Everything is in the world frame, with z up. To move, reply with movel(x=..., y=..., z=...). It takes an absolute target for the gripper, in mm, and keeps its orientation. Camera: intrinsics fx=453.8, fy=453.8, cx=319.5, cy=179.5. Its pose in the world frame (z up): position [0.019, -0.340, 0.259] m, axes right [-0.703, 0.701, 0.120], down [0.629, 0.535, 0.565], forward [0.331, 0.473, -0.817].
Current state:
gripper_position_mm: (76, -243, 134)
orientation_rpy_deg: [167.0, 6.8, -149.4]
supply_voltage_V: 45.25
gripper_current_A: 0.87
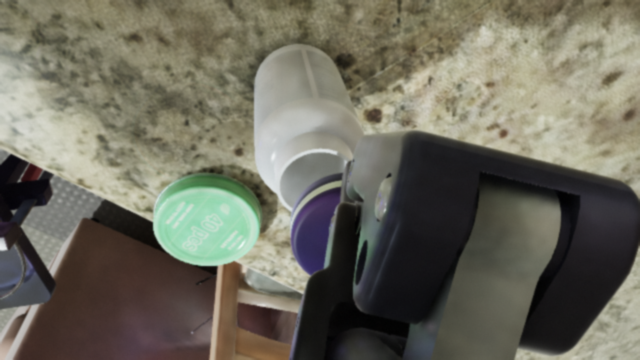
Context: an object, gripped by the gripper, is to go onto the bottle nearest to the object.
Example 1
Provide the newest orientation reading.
[167.0, 6.8, -149.4]
